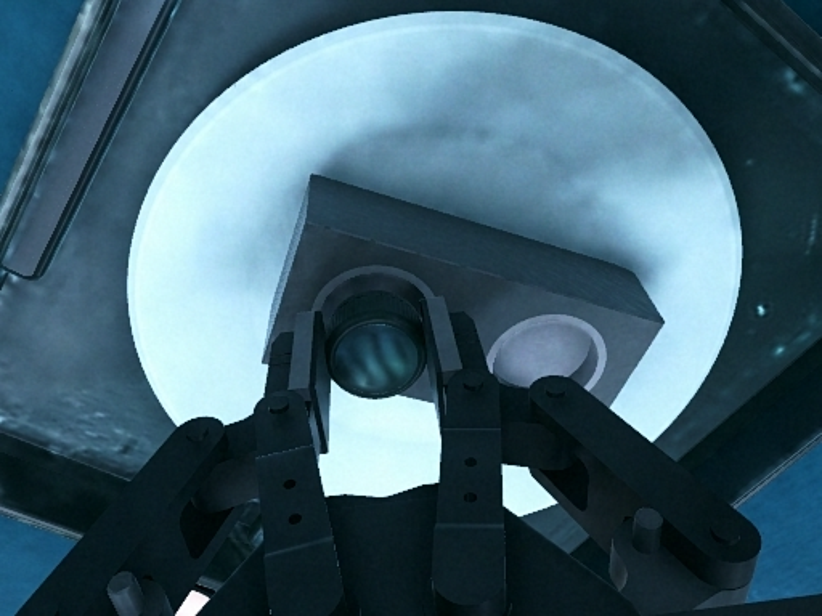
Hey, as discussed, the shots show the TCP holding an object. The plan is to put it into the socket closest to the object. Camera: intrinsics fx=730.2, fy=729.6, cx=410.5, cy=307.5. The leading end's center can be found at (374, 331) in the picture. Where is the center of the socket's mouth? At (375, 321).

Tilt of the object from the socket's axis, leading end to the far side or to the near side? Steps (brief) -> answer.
If it were straight, the object would be seen about 35° from end-on
It's seen about 30° from end-on
Its back end leans 35 - 30 = 5° to the near side, so its leading end points to the far side
Final answer: Far side

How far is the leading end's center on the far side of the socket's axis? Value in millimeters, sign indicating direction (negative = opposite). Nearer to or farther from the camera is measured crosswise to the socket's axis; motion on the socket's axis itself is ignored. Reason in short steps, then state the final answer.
Leading end at (374, 331), socket at (375, 321)
Gap along the axis ≈ 5.4 mm
Pushed straight in, it lands at (374, 321)
Its miss has a component of 0.1 px to the far side
Scale that way ≈ 2.7 px/mm
Offset = 0.1 / 2.7 = 0.0 mm
Final answer: 0.0

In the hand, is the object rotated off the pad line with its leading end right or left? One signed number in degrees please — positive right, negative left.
0

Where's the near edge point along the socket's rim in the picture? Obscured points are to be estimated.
(373, 273)

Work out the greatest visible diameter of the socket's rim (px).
113 px

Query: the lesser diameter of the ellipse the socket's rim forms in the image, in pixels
92 px

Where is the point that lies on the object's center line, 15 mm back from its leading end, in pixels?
(376, 358)

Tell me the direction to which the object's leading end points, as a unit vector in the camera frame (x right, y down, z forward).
[-0.08, -0.48, 0.88]

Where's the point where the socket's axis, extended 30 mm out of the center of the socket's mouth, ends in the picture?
(378, 384)
